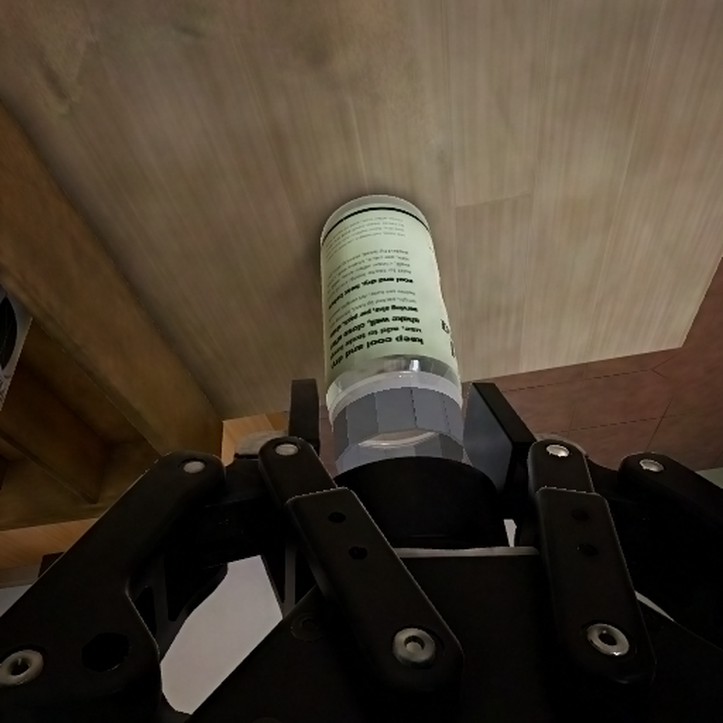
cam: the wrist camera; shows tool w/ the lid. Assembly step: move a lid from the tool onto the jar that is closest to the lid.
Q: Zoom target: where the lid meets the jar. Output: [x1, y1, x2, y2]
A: [220, 220, 670, 670]
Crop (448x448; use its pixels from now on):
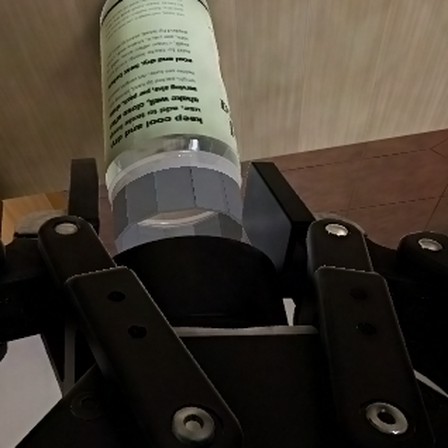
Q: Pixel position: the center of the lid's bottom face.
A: [181, 287]
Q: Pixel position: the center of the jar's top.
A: [181, 241]
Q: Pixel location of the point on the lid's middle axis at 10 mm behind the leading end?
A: [186, 324]
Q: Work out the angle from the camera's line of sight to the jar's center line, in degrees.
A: 63°
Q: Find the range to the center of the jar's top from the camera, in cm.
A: 19.2 cm
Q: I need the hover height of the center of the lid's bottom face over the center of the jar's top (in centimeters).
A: 2.68 cm
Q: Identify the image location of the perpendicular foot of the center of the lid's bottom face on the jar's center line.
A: [192, 323]
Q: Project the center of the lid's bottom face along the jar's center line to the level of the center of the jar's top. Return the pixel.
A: [170, 198]
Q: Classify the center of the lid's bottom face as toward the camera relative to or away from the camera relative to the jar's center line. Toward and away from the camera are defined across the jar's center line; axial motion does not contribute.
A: toward
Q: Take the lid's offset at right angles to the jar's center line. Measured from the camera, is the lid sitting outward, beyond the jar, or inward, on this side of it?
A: Inward
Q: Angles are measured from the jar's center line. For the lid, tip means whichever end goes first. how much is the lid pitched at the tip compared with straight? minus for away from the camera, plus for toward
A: -6°
